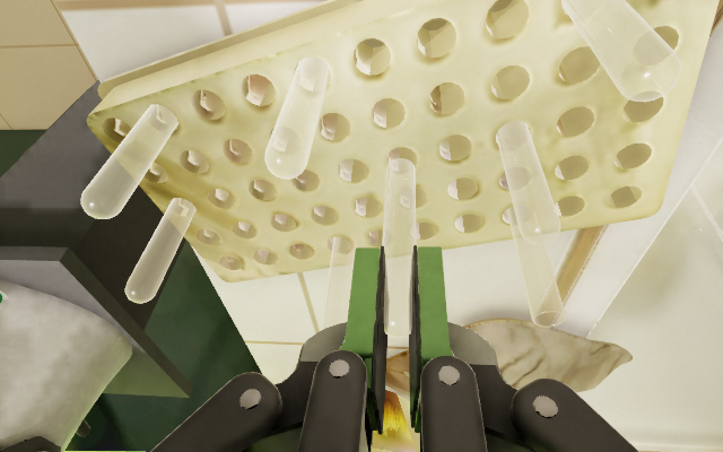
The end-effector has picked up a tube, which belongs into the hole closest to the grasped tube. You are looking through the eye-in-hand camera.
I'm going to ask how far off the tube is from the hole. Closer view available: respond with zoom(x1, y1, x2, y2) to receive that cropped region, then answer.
zoom(330, 130, 460, 260)
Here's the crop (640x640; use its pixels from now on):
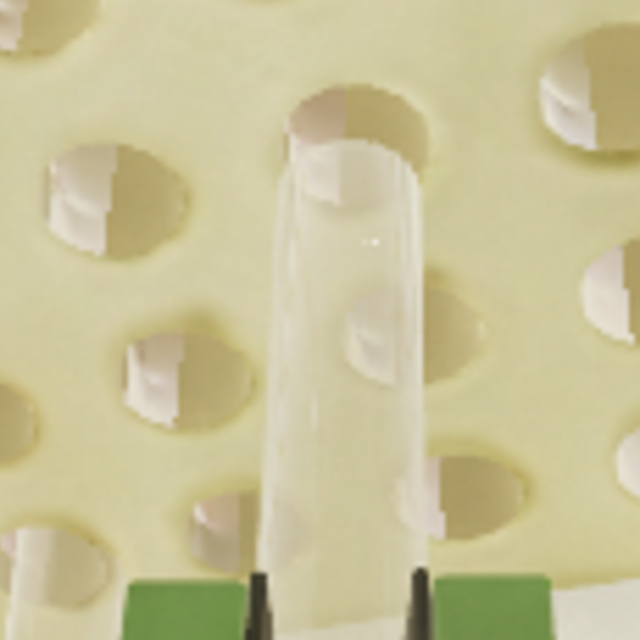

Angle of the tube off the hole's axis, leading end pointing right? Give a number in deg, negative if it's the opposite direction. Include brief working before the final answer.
Leading end at (348, 192)
30 mm back along its center line: (343, 467)
If it were straight, that would be at (344, 466)
The difference has a component of 1.1 px left
At about 14.31 px/mm, that's 1.1 / 14.31 = 0.1 mm
Its tail end leans asin(0.1 / 30) = 0° that way
Answer: 0

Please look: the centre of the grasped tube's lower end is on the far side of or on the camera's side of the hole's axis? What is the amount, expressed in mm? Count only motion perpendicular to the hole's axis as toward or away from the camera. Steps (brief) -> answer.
Leading end at (348, 192), hole at (354, 146)
Gap along the axis ≈ 3.4 mm
Pushed straight in, it lands at (349, 165)
Its miss has a component of 19.0 px away from the camera
Scale that way ≈ 9.82 px/mm
Offset = 19.0 / 9.82 = 1.9 mm
Answer: Far side, 1.9 mm

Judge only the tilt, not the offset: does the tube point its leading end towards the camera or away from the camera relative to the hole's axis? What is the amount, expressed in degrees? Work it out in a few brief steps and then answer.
If it were straight, the tube would be seen about 39° from end-on
It's seen about 40° from end-on
Its tail end leans 40 - 39 = 1° away from the camera, so its leading end points towards the camera
Answer: Towards, 1°
